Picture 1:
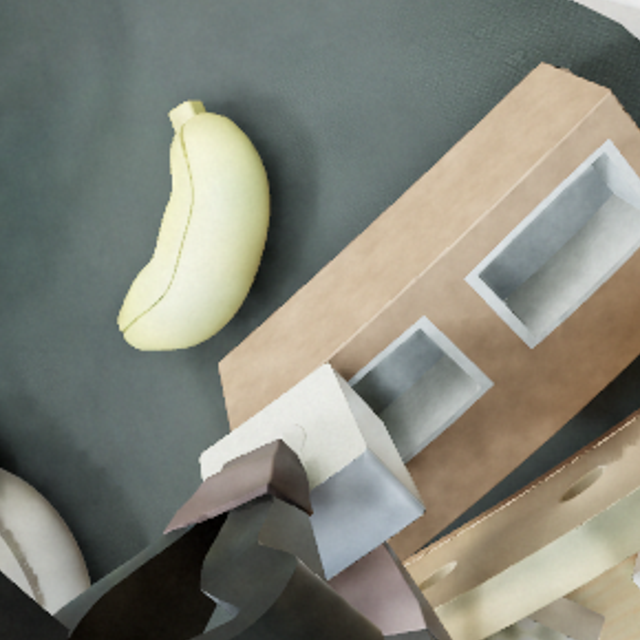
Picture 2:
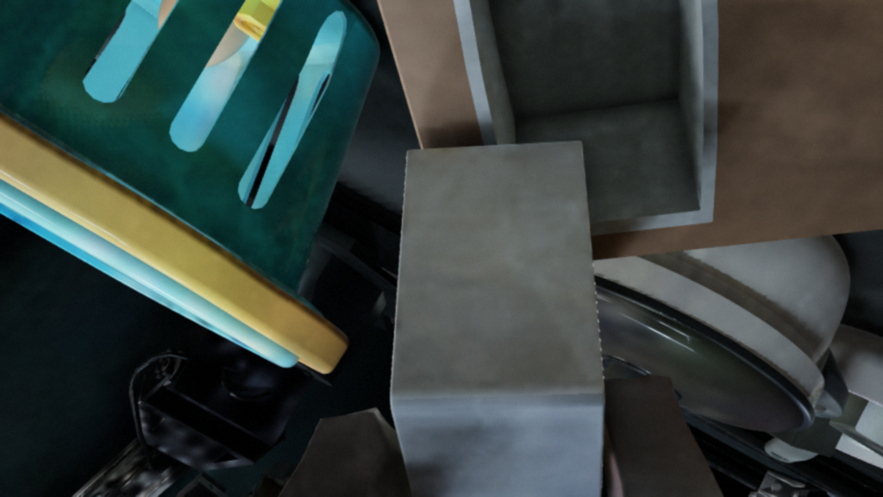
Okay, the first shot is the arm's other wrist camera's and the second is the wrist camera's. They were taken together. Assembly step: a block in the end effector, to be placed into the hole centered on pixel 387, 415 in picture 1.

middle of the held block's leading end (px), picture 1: (291, 438)
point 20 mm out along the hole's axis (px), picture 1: (410, 461)
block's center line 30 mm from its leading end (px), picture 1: (315, 514)
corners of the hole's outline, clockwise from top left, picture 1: (288, 440), (418, 326), (483, 388), (358, 496)
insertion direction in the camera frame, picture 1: [-0.18, -0.20, 0.96]
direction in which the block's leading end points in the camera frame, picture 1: [-0.18, -0.19, 0.96]
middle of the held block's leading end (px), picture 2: (501, 239)
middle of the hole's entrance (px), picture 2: (596, 110)
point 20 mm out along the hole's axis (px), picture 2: (610, 235)
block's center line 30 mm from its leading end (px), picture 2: (505, 434)
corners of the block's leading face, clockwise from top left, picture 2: (406, 143), (581, 134), (580, 318), (438, 324)
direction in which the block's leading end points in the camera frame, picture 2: [0.03, -0.76, 0.65]
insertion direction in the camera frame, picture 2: [0.02, -0.77, 0.64]
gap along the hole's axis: 2.7 mm
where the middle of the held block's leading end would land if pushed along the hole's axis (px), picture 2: (501, 224)
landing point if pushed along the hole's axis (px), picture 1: (289, 432)

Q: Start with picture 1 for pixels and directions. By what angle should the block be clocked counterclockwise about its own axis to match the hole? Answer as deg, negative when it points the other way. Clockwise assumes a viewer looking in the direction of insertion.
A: 5

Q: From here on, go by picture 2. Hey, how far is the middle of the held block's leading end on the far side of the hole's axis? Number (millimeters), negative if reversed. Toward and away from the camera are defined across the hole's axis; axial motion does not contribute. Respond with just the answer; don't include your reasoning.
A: 19.7

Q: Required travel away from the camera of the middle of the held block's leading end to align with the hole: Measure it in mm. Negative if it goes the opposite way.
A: -19.7
